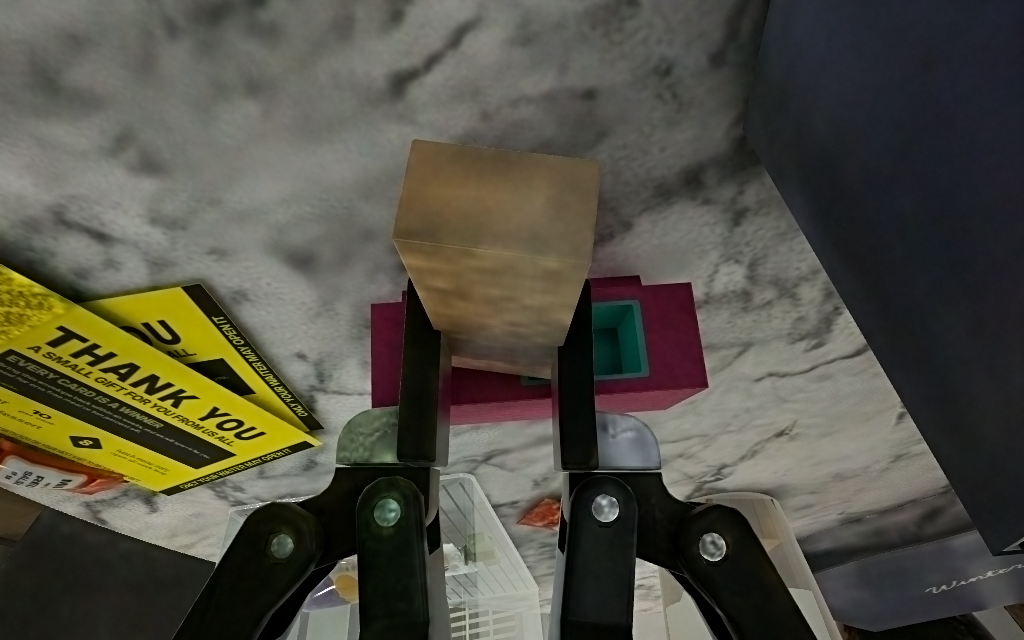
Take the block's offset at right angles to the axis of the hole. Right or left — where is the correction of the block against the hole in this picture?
Right
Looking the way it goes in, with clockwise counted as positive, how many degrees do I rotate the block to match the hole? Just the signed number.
-12
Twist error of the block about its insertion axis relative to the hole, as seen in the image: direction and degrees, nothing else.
clockwise 12°
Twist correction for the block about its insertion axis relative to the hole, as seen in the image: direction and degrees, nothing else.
counterclockwise 12°
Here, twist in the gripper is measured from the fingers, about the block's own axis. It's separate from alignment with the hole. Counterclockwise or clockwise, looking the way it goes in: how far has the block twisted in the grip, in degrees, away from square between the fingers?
clockwise, 8 degrees
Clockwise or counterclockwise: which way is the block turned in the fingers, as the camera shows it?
clockwise
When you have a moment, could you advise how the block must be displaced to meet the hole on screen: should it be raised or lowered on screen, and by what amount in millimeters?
Raised, 1 mm
